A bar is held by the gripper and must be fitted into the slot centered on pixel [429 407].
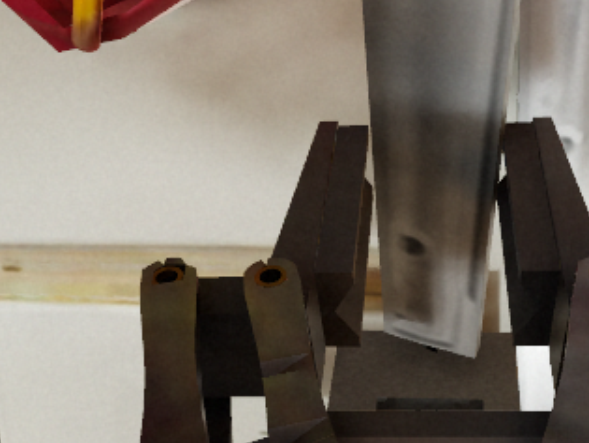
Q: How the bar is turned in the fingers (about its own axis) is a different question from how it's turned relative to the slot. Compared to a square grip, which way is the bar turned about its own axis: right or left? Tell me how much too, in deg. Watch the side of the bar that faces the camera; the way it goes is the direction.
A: Left, 19 deg
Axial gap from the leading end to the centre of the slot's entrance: 13.2 mm
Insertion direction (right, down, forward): [0.04, 0.70, 0.72]
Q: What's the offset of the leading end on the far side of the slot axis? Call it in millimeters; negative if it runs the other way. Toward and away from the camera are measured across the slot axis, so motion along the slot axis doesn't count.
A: 18.9
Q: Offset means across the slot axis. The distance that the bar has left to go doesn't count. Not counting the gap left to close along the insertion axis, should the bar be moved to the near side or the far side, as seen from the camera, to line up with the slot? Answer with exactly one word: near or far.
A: near
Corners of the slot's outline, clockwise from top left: [377, 397], [483, 399], [483, 418], [375, 415]
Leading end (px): [430, 339]
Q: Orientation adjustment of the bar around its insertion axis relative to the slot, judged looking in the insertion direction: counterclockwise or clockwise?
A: counterclockwise
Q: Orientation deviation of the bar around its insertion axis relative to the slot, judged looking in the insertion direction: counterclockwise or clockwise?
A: clockwise
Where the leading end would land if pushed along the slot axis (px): [430, 365]
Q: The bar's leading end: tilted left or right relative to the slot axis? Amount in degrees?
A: Left, 1 deg
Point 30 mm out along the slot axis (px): [429, 346]
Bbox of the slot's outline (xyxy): [375, 397, 483, 418]
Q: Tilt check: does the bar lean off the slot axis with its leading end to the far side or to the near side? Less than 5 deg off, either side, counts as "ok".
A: Far side
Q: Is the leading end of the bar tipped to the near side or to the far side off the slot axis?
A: Far side
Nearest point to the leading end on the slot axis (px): [429, 381]
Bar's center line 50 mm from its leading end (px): [433, 239]
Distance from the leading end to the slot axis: 18.9 mm
